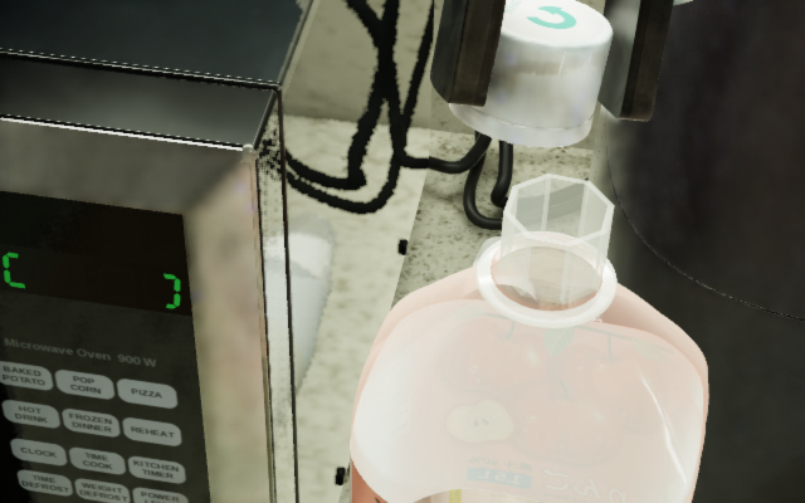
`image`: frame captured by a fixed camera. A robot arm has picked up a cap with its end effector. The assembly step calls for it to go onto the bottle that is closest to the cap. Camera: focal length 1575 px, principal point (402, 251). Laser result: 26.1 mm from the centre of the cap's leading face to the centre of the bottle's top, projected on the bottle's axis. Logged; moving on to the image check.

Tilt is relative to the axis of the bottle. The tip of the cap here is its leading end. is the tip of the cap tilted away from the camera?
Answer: no
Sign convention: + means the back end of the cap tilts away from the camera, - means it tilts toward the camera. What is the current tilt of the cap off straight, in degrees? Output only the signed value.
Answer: +11.5
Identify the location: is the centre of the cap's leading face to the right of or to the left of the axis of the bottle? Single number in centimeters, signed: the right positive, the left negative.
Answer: -1.10
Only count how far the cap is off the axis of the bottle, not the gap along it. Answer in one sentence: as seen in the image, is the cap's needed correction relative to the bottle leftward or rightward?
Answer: Its needed correction is rightward.
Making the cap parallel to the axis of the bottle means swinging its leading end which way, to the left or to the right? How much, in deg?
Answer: Right, 7.2°
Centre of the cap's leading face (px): (519, 113)
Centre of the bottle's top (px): (559, 209)
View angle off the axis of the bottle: 49.8°
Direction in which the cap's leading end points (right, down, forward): [-0.17, 0.84, 0.52]
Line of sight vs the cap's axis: 64.8°
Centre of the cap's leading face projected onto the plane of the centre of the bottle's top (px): (510, 206)
